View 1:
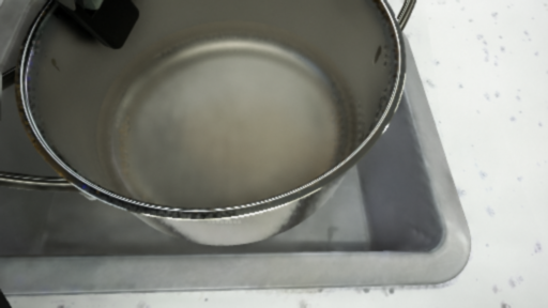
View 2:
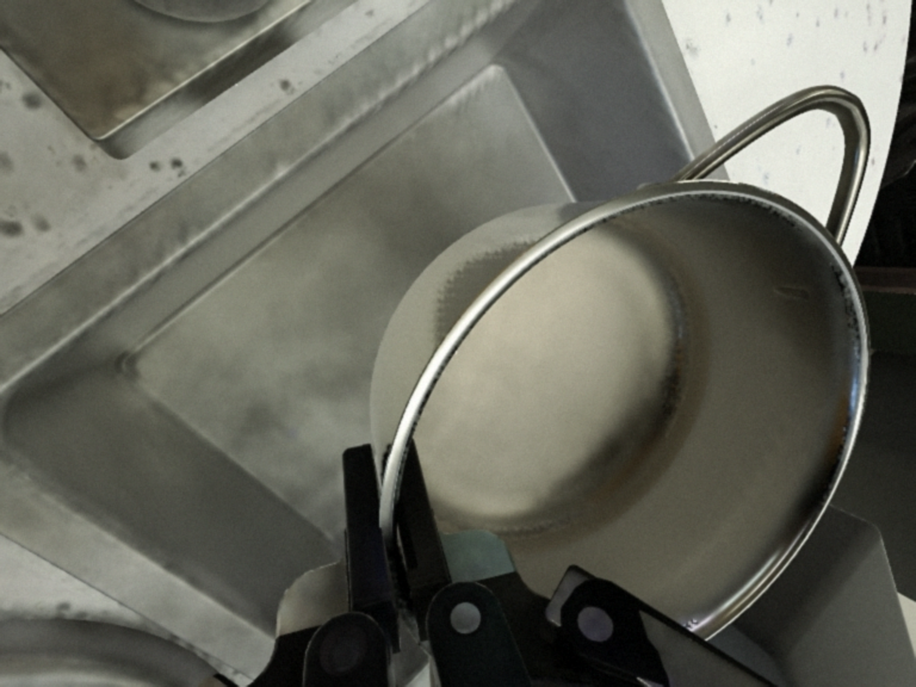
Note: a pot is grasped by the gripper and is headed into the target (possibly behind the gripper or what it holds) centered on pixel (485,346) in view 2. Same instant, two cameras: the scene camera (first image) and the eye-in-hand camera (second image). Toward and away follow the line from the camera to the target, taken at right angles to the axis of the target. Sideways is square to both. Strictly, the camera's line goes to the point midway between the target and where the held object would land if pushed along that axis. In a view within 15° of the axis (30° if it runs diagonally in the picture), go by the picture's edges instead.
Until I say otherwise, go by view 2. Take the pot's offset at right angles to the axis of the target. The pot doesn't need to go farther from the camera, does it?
No, it doesn't.

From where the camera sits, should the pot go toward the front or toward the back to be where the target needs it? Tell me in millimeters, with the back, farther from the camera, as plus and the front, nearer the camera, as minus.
-19.8 mm

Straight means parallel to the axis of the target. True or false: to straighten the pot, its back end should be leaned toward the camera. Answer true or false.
false

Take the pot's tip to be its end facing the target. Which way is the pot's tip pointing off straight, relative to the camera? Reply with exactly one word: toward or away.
away

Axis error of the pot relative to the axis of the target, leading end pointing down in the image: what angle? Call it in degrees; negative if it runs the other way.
-8

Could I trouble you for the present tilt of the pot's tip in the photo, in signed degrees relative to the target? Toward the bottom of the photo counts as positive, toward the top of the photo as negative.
-8°
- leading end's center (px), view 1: (232, 129)
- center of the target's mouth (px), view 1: (221, 107)
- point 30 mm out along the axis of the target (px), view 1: (223, 69)
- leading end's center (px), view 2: (537, 380)
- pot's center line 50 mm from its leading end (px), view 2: (629, 453)
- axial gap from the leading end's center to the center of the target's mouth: 8.3 mm
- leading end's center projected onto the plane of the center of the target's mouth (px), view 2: (524, 374)
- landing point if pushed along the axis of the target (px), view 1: (231, 138)
